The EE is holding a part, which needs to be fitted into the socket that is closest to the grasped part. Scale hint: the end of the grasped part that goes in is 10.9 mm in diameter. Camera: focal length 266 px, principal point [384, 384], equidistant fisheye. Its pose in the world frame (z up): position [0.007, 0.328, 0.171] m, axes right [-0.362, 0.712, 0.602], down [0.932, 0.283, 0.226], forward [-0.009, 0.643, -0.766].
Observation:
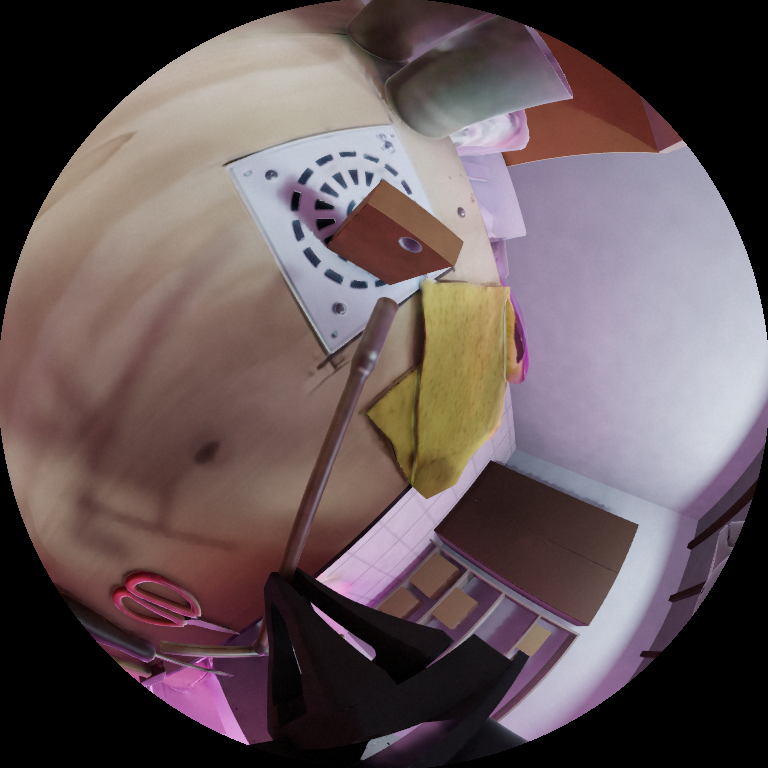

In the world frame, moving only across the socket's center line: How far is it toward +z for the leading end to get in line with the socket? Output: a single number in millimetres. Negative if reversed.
-1

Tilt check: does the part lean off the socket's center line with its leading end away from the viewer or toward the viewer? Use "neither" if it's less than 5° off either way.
Away

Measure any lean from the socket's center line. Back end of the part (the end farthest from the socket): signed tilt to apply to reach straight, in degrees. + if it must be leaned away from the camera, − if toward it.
10°

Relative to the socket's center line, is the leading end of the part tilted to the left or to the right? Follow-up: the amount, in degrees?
Left, 1°

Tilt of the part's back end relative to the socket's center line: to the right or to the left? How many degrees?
Right, 1°

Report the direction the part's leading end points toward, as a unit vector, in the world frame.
[-0.98, 0.11, -0.15]

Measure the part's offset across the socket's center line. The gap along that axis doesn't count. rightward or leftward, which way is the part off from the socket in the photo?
rightward

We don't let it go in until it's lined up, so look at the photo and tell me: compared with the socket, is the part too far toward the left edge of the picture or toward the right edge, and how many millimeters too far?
Toward the right edge, 2 mm

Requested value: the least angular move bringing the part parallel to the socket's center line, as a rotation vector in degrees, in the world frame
[0, 8, 4]

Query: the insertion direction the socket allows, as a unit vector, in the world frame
[-1.00, 0.04, 0.00]

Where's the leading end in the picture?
[388, 302]

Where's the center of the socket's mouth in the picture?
[410, 244]

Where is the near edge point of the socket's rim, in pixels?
[412, 239]

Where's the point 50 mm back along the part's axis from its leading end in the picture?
[348, 399]

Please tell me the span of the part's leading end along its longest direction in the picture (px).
23 px

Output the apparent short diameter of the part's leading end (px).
11 px

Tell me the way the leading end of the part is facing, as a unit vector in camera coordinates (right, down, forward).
[0.35, -0.92, 0.19]

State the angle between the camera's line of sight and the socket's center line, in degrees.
58°

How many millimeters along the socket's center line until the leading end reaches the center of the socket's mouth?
35 mm

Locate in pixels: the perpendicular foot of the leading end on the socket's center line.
[384, 300]

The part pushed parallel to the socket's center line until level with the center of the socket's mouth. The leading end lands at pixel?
[414, 247]

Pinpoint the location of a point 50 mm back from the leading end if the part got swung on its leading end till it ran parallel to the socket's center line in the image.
[346, 399]
